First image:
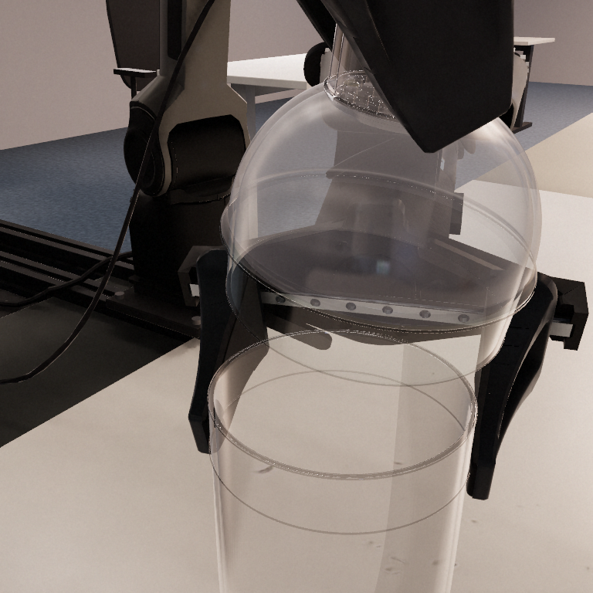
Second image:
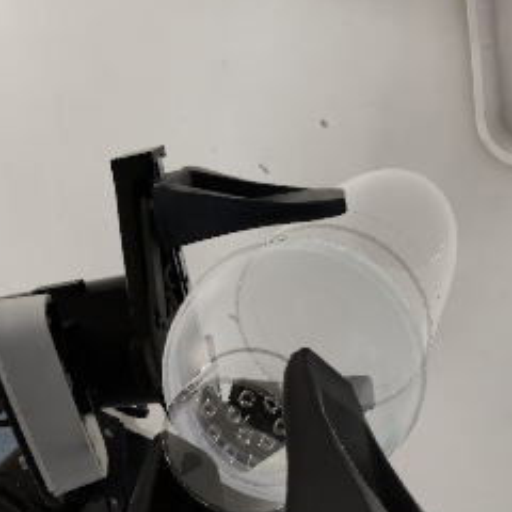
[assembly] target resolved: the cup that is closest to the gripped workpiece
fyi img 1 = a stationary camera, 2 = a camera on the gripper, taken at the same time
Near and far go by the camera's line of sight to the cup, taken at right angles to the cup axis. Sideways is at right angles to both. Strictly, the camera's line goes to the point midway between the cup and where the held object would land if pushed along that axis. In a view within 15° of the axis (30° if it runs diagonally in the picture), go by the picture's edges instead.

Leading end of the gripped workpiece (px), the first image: x=365, y=293
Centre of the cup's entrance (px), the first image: x=341, y=390
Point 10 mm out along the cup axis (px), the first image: x=342, y=363
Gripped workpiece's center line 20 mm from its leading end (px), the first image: x=378, y=233
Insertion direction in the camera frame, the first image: [-0.01, 0.91, 0.41]
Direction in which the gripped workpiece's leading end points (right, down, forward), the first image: [-0.12, 0.83, 0.54]
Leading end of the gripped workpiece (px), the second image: x=308, y=350
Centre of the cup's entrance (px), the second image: x=329, y=323
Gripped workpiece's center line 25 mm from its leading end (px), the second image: x=289, y=376
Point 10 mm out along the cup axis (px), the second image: x=321, y=334
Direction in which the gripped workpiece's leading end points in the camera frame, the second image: [0.24, -0.27, 0.93]
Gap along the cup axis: 37 mm
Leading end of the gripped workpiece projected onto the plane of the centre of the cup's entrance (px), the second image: x=337, y=308
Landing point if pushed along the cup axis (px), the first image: x=359, y=401

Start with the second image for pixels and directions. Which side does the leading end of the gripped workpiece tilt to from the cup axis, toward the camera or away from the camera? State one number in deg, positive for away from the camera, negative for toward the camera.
11

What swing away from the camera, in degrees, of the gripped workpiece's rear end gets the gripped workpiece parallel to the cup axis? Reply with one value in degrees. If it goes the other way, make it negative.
11

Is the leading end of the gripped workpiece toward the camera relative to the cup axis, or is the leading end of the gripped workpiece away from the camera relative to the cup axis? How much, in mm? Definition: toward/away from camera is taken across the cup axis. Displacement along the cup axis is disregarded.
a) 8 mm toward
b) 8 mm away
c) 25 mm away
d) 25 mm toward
a

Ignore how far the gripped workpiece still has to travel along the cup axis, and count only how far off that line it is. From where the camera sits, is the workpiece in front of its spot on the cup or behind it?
in front
